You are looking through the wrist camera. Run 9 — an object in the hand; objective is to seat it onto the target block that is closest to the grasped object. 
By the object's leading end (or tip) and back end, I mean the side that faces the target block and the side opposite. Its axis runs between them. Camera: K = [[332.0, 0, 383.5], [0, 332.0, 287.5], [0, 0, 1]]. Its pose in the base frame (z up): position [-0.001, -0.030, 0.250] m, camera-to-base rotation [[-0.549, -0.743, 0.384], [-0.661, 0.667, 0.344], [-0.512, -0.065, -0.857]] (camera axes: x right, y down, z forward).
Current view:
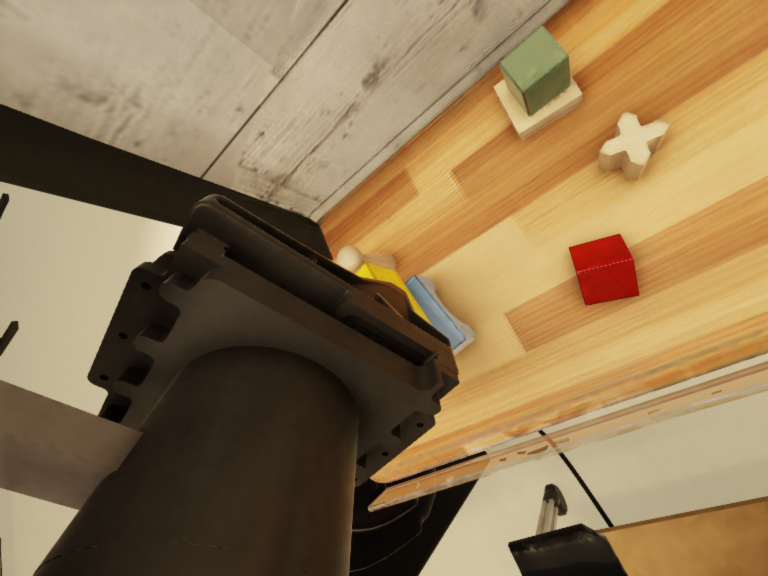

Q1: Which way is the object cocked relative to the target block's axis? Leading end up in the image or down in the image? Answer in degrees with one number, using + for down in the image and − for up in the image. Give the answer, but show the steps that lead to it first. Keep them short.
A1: Leading end at [403, 319]
10 mm back along its center line: [393, 317]
If it were straight, that would be at [396, 319]
The difference has a component of 2.1 px up in the image
At about 1.65 px/mm, that's 2.1 / 1.65 = 1.3 mm
Its back end leans asin(1.3 / 10) = 7° that way, so its leading end points down in the image
Answer: 7
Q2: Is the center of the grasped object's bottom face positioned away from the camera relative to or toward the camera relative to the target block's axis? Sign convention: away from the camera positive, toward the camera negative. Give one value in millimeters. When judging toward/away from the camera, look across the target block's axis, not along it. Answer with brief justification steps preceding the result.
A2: Leading end at [403, 319], target block at [424, 318]
Gap along the axis ≈ 32.7 mm
Pushed straight on, it lands at [424, 318]
Its miss has a component of 0.6 px toward the camera
Scale that way ≈ 1.28 px/mm
Offset = 0.6 / 1.28 = 0.5 mm
Answer: -0.5
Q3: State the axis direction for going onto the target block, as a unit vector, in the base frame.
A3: [0.00, 0.00, -1.00]
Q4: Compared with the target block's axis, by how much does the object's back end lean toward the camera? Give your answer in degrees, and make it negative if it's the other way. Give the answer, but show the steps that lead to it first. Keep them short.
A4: Leading end at [403, 319]
10 mm back along its center line: [393, 317]
If it were straight, that would be at [396, 319]
The difference has a component of 2.9 px away from the camera
At about 1.44 px/mm, that's 2.9 / 1.44 = 2.0 mm
Its back end leans asin(2.0 / 10) = 12° that way, so its leading end points toward the camera
Answer: -12
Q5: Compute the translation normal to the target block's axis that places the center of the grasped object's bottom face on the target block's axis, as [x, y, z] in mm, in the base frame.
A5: [0.4, 0.2, 0.0]
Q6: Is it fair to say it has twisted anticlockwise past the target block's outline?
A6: Yes
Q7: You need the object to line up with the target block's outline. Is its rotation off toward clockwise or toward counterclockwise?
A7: It's off toward counterclockwise.
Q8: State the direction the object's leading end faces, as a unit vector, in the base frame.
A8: [-0.22, -0.08, -0.97]
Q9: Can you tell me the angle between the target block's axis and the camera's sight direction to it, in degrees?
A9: 24°
